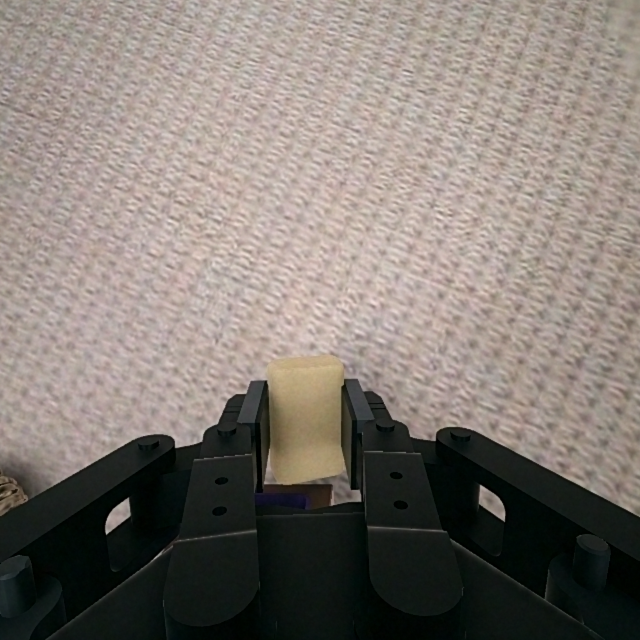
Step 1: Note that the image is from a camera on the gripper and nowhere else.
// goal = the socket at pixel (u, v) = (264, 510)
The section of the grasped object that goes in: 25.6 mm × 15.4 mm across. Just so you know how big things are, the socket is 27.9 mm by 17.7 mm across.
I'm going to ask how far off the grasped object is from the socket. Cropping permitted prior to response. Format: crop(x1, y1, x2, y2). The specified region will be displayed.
crop(110, 350, 390, 630)
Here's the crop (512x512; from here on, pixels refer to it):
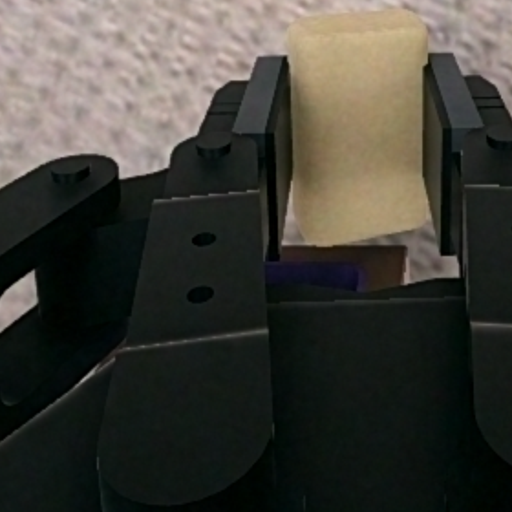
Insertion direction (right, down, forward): [0.06, 0.98, 0.20]
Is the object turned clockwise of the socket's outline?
No.
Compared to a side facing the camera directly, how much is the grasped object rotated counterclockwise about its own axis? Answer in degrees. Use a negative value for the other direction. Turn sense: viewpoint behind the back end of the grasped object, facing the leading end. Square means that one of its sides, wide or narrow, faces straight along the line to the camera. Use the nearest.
+16
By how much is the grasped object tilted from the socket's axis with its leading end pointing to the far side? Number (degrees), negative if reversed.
+2
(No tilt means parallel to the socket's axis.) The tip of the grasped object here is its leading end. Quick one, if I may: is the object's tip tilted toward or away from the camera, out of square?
Away
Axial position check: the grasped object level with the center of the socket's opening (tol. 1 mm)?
No
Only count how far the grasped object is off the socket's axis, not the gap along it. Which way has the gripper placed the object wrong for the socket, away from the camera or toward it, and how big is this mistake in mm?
Away from the camera, 11 mm.
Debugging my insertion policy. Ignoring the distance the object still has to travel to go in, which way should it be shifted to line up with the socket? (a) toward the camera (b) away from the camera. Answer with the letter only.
a
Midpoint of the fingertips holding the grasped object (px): (356, 113)
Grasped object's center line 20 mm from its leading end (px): (359, 128)
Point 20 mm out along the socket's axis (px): (272, 194)
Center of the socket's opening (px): (281, 293)
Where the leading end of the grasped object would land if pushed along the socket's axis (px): (362, 249)
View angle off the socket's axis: 56°
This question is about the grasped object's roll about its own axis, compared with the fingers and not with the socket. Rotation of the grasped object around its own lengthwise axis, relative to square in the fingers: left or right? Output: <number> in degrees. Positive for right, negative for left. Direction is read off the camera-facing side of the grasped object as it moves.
+15
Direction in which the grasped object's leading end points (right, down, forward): [0.00, 0.98, 0.22]
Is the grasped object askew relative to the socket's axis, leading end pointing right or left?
Left
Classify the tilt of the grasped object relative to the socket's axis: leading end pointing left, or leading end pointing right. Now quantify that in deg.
3° left
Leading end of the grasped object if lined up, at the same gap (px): (278, 262)
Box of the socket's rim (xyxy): [201, 264, 358, 324]
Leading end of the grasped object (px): (360, 220)
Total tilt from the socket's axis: 4°
